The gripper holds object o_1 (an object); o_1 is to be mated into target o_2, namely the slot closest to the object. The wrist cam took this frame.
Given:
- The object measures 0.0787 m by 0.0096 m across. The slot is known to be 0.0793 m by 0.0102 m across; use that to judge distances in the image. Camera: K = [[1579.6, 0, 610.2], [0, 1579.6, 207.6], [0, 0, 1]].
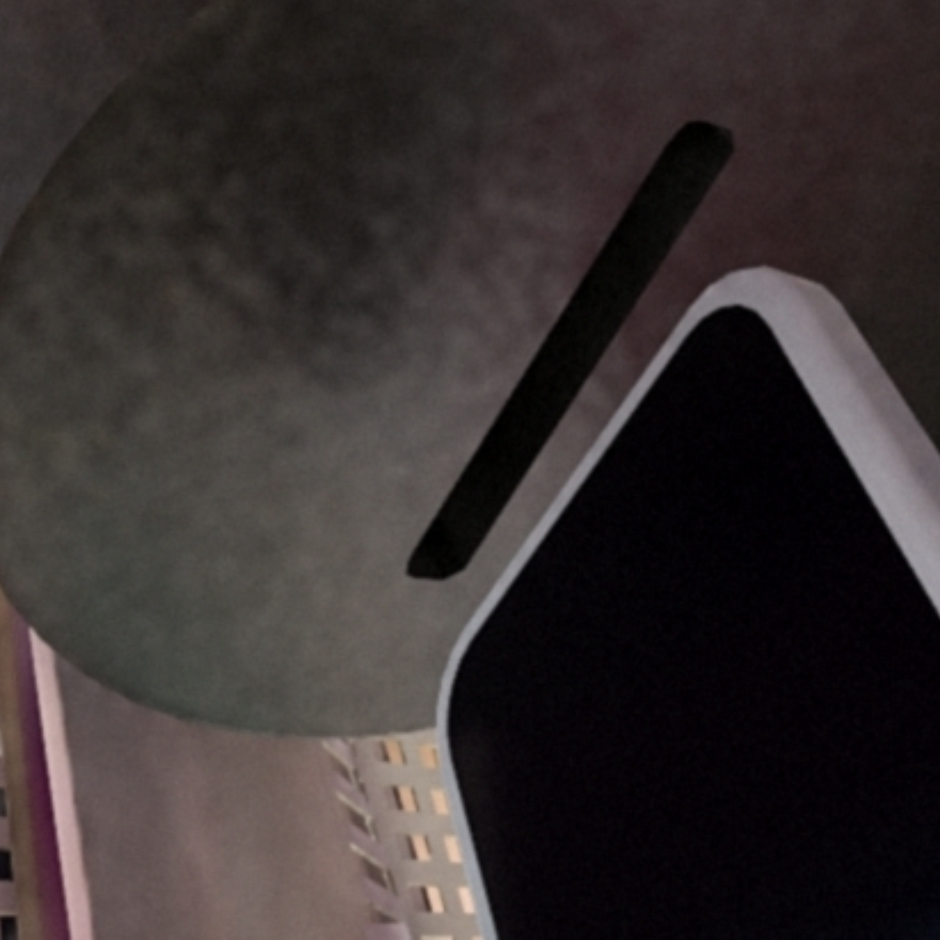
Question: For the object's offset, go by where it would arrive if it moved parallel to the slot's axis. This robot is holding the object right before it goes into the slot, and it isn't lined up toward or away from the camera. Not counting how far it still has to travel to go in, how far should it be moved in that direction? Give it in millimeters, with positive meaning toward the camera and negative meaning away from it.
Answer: -5.8 mm
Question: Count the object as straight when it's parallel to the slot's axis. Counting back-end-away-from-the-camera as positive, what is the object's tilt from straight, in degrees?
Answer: -4 degrees
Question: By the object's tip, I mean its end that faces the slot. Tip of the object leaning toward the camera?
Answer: No
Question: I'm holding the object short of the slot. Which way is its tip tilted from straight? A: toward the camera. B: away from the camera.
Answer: B
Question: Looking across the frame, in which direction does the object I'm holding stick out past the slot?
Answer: To the left.
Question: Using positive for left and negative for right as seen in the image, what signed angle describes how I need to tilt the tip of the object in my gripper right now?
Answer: 5°
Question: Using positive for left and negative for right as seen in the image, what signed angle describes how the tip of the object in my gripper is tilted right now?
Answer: -5°
